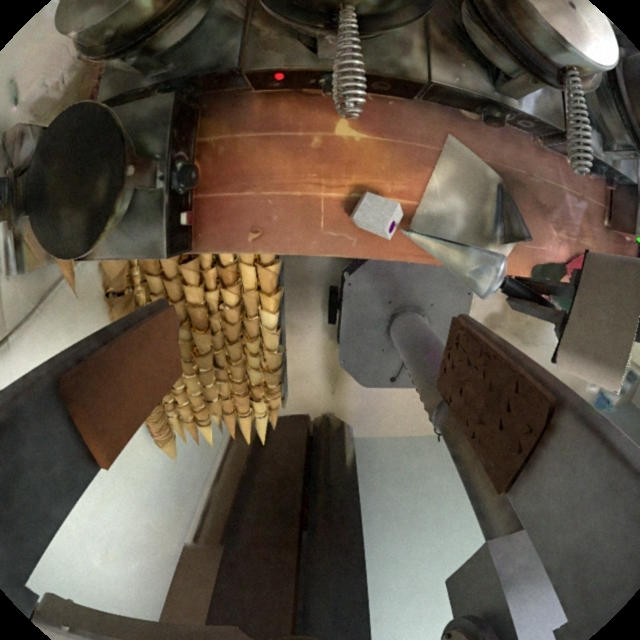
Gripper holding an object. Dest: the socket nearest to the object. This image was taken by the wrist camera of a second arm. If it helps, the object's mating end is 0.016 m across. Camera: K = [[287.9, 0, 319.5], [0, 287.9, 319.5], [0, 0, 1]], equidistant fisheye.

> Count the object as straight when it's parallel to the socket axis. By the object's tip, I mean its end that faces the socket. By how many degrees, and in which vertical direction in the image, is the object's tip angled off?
2° up
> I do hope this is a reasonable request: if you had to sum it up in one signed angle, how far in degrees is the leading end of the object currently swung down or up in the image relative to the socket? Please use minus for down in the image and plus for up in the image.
+2°
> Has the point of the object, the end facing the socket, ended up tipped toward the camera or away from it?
Toward the camera
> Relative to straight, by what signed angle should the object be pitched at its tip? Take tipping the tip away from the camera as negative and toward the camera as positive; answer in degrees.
-5°
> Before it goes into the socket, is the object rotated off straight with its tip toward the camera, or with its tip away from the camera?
It's rotated with its tip toward the camera.
